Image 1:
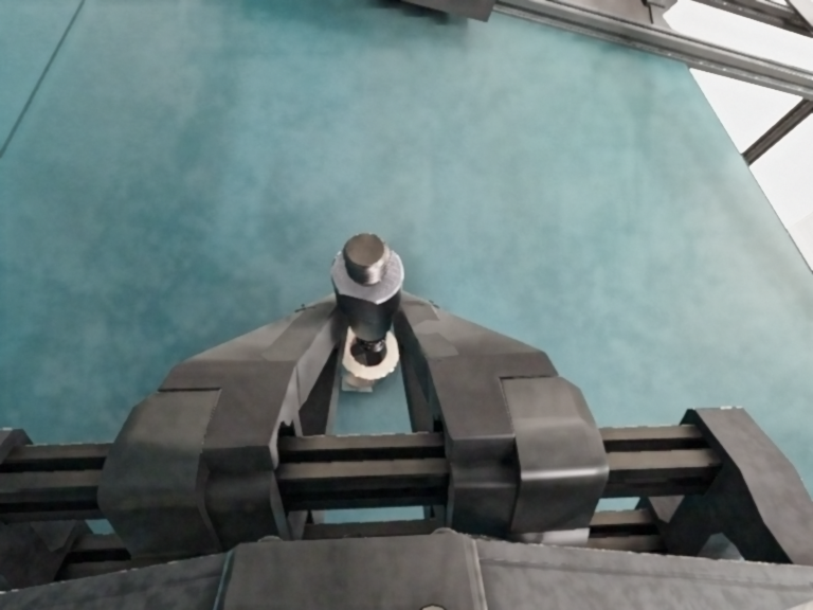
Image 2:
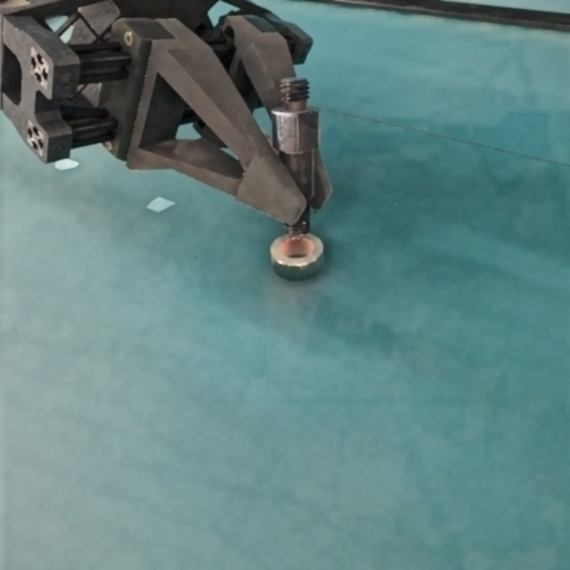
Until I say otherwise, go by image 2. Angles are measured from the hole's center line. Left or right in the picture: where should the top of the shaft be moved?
Left
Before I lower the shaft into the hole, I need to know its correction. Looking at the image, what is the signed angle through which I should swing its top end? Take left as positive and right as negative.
3°
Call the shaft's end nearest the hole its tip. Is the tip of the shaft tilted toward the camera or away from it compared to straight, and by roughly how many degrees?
Toward the camera, 14°
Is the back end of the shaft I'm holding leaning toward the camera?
No.
